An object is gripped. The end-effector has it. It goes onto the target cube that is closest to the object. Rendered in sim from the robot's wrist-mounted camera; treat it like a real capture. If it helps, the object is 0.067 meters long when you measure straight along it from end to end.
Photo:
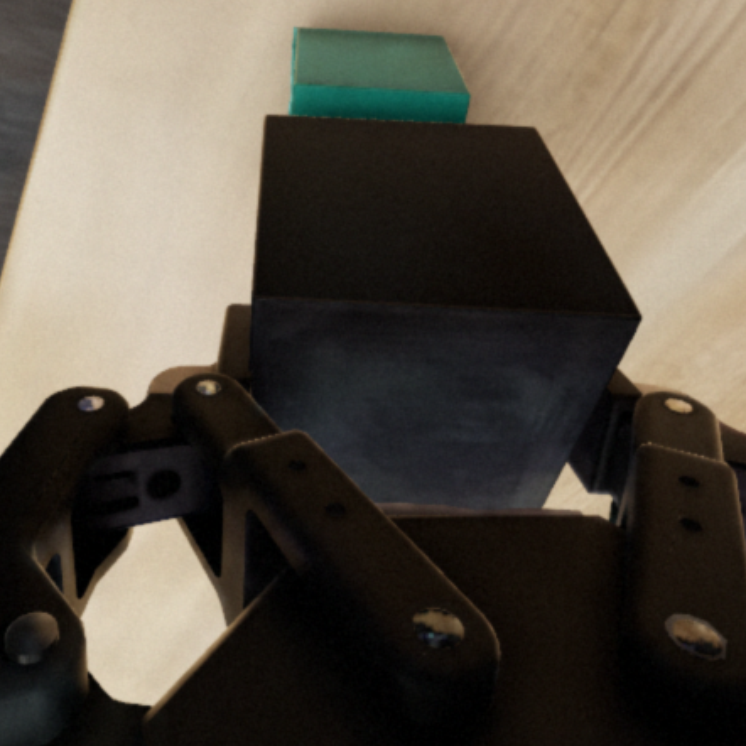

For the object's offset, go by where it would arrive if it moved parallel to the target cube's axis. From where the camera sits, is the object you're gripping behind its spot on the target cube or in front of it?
Behind
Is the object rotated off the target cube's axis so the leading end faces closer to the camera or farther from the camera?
closer
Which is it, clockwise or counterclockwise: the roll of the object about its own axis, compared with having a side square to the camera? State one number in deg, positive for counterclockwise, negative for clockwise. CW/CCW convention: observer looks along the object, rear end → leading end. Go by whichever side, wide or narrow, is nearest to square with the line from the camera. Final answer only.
-15.5
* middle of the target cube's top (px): (370, 171)
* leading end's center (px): (380, 229)
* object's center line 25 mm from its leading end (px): (390, 290)
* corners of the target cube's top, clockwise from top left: (292, 82), (473, 93), (438, 247), (282, 237)
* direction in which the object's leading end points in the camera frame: [0.03, -0.64, 0.77]
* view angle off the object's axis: 36.8°
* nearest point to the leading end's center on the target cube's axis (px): (372, 181)
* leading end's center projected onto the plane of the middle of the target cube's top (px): (379, 218)
